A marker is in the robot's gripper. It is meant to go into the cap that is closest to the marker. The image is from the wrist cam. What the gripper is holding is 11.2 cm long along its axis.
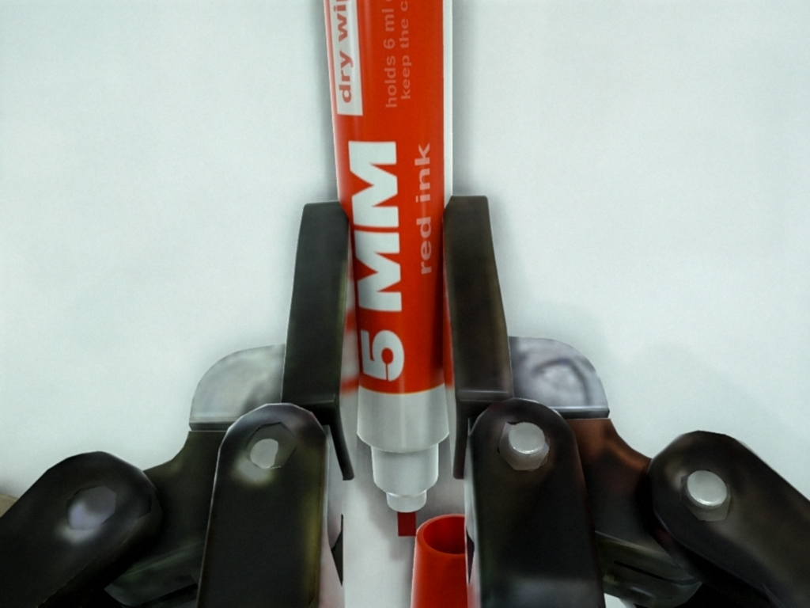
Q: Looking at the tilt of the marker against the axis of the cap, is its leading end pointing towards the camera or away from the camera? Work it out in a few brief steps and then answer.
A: If it were straight, the marker would be seen about 58° from end-on
It's seen about 53° from end-on
Its tail end leans 58 - 53 = 5° towards the camera, so its leading end points away from the camera
Final answer: away
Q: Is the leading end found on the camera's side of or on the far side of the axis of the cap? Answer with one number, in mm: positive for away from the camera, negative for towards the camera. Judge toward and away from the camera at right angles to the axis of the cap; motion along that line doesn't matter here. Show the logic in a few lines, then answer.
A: Leading end at (407, 530), cap at (455, 534)
Gap along the axis ≈ 3.2 mm
Pushed straight in, it lands at (408, 546)
Its miss has a component of 11.4 px towards the camera
Scale that way ≈ 3.16 px/mm
Offset = 11.4 / 3.16 = 3.6 mm
Final answer: -3.6
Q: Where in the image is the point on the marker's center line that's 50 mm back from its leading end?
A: (397, 261)
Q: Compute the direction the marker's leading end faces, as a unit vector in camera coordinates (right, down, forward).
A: [0.03, 0.94, 0.34]
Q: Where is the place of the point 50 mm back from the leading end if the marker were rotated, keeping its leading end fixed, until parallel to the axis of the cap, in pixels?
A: (398, 255)
